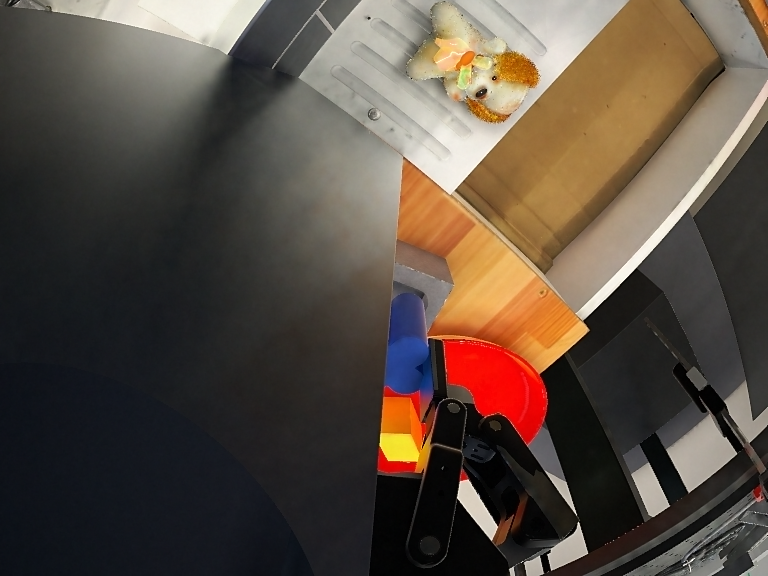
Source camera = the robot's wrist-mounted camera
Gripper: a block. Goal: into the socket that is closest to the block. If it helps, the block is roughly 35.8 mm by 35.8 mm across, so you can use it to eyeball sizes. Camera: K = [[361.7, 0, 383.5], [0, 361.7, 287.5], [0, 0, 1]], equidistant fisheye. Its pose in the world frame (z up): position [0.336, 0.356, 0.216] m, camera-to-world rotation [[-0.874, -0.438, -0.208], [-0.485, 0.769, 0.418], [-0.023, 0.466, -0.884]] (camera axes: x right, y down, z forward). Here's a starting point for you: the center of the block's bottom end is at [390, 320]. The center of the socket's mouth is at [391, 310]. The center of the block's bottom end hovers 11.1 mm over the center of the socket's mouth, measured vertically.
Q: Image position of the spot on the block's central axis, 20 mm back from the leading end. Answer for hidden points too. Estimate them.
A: [389, 342]
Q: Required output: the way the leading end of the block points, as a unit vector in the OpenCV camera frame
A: [0.03, -0.48, 0.87]
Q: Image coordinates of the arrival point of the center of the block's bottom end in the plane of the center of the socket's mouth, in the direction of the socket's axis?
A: [390, 309]
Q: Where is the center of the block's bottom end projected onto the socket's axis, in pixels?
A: [391, 320]
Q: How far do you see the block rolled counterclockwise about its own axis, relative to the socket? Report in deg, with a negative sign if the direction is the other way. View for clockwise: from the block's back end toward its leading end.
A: 21
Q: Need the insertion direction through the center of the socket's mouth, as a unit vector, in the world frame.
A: [0.00, 0.00, -1.00]
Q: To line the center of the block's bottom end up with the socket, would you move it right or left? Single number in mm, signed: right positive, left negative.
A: 0.8
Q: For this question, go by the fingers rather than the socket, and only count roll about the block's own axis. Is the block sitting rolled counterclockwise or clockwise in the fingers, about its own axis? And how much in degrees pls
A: 8 degrees counterclockwise
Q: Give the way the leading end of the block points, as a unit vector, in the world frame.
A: [0.00, -0.02, -1.00]
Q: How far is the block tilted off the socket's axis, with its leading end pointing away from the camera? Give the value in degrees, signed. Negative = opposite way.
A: -1
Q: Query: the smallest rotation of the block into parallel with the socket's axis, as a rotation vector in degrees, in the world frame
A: [1, 0, 0]
